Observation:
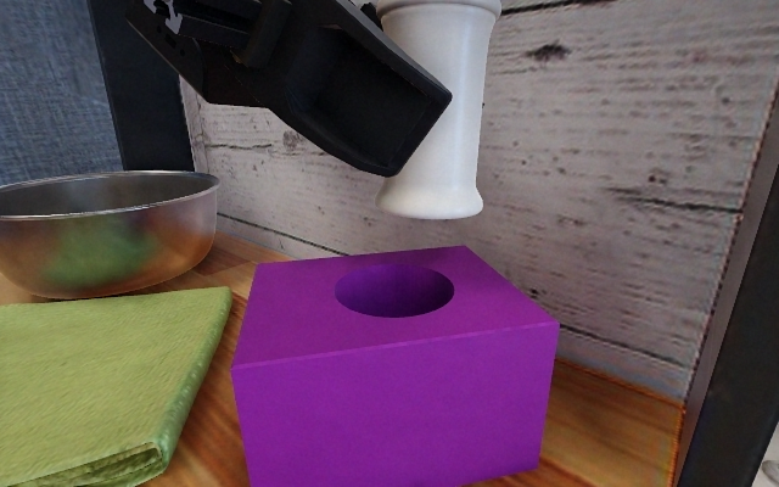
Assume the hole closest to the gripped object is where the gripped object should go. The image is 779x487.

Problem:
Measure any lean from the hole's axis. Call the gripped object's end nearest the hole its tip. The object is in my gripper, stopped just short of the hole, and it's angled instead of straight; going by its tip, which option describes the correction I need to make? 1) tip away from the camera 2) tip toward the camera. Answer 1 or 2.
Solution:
1
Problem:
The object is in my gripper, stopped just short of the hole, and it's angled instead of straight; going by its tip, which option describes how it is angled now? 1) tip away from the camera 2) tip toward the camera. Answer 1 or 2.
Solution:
2
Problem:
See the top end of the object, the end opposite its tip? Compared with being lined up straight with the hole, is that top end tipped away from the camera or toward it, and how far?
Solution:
Away from the camera, 2.7 degrees.
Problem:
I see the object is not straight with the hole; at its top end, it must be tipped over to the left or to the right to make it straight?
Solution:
It must be tipped to the left.
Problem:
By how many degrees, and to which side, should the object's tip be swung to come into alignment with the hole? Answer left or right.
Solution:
1.9 degrees, right
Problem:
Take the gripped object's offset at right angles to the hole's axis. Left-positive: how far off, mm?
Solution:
-9.1 mm
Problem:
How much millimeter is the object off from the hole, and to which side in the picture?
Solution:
9.1 mm to the right
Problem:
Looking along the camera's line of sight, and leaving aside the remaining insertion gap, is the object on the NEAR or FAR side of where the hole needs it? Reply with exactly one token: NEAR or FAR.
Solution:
FAR
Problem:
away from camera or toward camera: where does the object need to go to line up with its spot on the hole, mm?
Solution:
toward camera, 10.7 mm
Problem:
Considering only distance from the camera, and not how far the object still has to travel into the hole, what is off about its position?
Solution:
It is too far from the camera
